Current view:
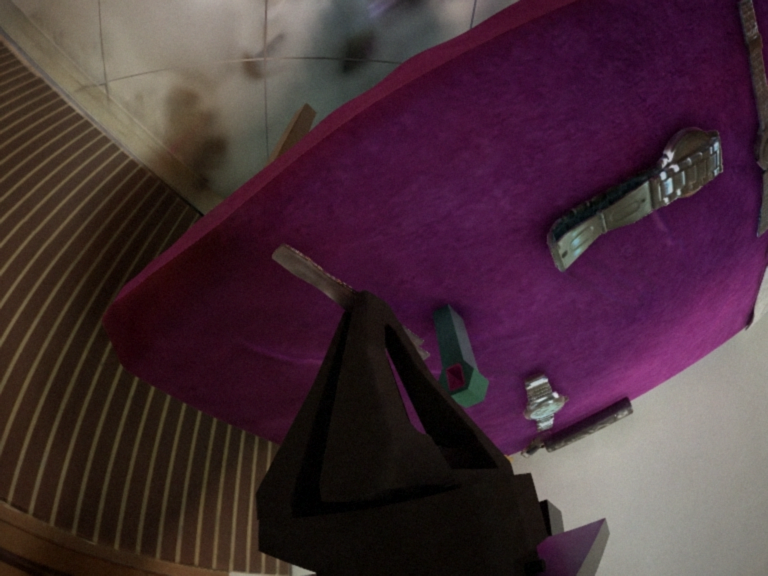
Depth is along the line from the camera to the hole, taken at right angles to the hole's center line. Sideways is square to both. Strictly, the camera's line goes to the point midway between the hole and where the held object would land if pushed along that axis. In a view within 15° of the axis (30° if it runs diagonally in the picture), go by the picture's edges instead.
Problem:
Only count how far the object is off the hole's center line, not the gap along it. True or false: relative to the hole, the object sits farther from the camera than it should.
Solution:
True
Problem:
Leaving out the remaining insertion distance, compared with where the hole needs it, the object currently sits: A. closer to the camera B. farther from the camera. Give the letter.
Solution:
B
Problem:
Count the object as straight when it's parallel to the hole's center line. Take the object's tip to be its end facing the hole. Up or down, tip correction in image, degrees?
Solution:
Down 3°
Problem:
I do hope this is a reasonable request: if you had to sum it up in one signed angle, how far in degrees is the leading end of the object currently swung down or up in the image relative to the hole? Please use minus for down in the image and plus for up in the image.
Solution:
+3°
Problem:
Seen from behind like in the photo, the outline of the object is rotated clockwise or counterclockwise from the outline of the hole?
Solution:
counterclockwise
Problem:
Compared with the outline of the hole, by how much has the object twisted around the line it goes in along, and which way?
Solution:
Anticlockwise, 11°.
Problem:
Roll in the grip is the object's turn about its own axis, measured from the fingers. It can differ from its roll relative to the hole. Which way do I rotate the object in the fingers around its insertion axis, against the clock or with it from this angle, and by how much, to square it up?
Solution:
With the clock, 11°
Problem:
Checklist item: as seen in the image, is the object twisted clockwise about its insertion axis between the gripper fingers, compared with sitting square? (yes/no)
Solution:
No
